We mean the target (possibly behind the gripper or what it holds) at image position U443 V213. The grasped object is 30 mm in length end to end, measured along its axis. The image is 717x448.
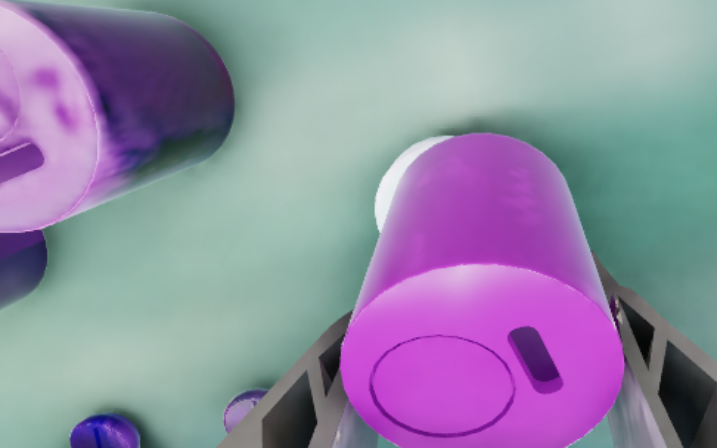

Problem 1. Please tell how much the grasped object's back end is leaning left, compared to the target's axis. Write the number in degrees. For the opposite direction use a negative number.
-3
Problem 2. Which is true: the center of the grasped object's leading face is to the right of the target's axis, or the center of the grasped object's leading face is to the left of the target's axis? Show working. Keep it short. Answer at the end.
Leading end at (482, 215), target at (443, 213)
Gap along the axis ≈ 4.6 mm
Pushed straight on, it lands at (482, 205)
Its miss has a component of 36.9 px right
Scale that way ≈ 6.16 px/mm
Offset = 36.9 / 6.16 = 6.0 mm
Answer: Right
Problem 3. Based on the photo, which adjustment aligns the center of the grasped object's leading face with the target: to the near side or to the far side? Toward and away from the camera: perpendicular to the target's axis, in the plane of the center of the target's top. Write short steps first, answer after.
Leading end at (482, 215), target at (443, 213)
Gap along the axis ≈ 4.6 mm
Pushed straight on, it lands at (482, 205)
Its miss has a component of 14.4 px to the near side
Scale that way ≈ 5.82 px/mm
Offset = 14.4 / 5.82 = 2.5 mm
Answer: Far side
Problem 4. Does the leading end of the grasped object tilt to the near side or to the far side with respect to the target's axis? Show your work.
If it were straight, the grasped object would be seen about 20° from end-on
It's seen about 31° from end-on
Its back end leans 31 - 20 = 11° to the far side, so its leading end points to the near side
Answer: Near side
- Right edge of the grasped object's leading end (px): (569, 228)
